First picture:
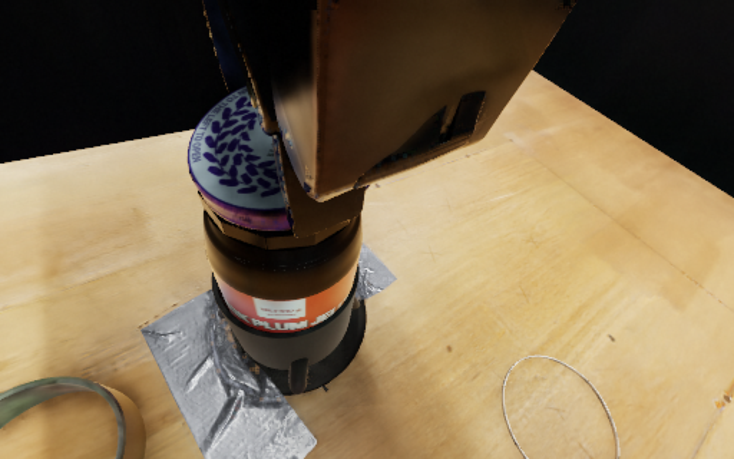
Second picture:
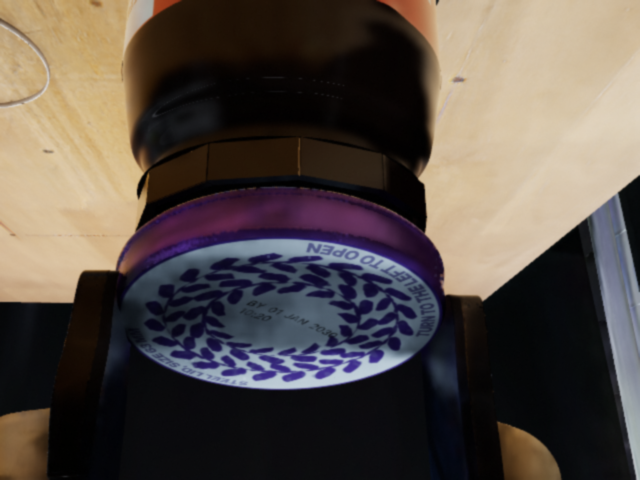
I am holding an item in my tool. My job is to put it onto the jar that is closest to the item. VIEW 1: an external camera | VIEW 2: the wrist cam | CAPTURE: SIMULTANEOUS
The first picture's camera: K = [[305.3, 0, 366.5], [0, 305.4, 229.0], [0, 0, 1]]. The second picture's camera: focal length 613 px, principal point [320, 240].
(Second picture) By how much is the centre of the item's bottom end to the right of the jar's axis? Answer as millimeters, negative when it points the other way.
-0.1

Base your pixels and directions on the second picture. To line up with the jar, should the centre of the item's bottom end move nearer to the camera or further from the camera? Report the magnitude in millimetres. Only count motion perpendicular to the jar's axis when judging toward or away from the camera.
Nearer, 3.0 mm

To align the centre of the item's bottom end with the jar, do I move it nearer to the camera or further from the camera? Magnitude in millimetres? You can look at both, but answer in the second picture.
Nearer, 3.0 mm

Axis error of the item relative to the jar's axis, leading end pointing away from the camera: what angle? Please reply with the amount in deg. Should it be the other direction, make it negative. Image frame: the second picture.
15

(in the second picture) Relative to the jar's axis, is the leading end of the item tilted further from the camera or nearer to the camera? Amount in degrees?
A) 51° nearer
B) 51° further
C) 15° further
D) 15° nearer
C
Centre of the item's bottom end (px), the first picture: [291, 151]
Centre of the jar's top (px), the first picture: [284, 174]
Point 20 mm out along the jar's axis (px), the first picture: [281, 128]
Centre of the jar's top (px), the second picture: [283, 239]
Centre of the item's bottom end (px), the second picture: [282, 289]
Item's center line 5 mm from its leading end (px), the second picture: [282, 310]
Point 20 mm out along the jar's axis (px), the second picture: [282, 333]
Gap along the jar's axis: 10.0 mm
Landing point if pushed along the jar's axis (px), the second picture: [283, 244]
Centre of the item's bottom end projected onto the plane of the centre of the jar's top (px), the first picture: [291, 172]
